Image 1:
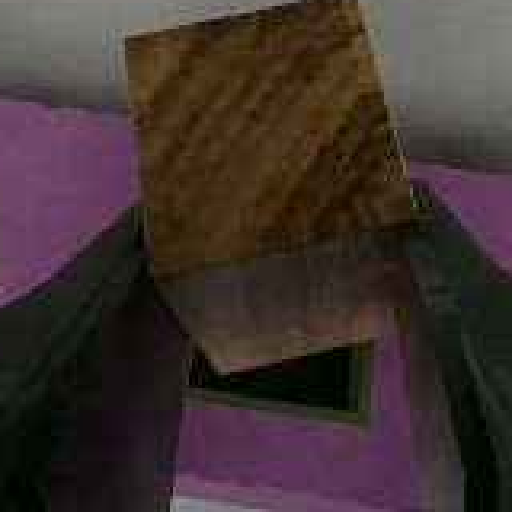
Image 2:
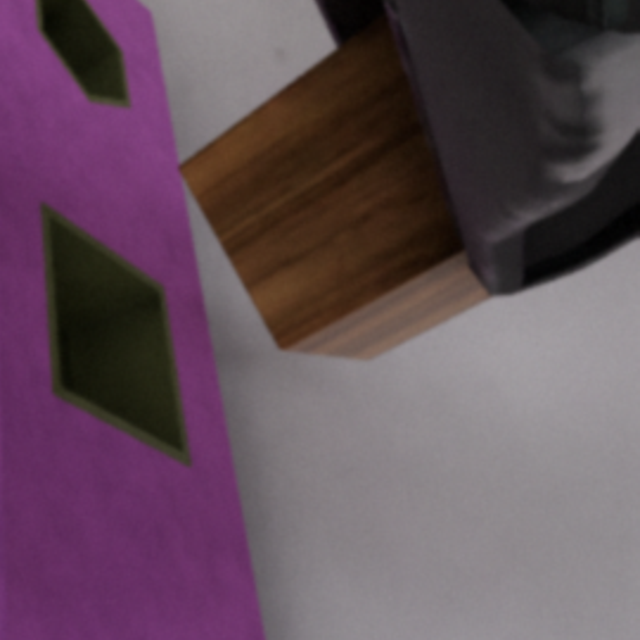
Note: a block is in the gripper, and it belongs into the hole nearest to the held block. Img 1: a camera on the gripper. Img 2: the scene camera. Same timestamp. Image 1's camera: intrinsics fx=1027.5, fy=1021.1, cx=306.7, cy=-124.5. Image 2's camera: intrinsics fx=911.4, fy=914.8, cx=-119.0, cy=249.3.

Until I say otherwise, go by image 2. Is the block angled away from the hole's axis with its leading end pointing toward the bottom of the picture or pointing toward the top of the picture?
Down
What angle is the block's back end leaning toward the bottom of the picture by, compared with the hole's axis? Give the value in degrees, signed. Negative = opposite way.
-8.8
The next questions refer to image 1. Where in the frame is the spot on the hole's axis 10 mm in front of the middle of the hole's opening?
(286, 291)
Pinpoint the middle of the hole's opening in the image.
(282, 307)
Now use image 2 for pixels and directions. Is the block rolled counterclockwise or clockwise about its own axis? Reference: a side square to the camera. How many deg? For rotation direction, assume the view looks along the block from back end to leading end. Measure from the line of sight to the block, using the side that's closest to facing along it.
Clockwise, 18.5 deg
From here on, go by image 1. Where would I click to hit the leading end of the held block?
(293, 258)
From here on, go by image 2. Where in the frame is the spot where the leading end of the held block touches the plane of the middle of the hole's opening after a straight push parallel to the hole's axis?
(116, 332)
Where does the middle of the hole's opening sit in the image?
(115, 333)
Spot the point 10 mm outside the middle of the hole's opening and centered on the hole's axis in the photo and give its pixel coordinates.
(169, 310)
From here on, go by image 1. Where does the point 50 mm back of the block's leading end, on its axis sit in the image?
(267, 148)
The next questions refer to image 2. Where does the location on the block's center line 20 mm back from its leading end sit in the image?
(406, 184)
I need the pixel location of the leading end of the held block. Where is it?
(273, 266)
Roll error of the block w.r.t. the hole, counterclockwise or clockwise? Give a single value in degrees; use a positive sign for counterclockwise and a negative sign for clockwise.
19.1
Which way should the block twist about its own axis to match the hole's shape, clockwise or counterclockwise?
Clockwise
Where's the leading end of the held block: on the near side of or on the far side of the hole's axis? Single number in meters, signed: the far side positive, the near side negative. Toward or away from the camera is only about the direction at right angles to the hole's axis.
0.000
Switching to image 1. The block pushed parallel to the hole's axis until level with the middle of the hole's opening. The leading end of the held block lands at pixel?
(281, 305)
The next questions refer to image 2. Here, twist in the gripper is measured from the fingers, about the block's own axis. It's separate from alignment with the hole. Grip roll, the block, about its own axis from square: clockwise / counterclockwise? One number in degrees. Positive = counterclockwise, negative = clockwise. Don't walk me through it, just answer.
10.3
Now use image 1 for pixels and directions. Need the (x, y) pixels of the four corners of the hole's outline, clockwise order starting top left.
(214, 212), (373, 237), (358, 413), (182, 385)
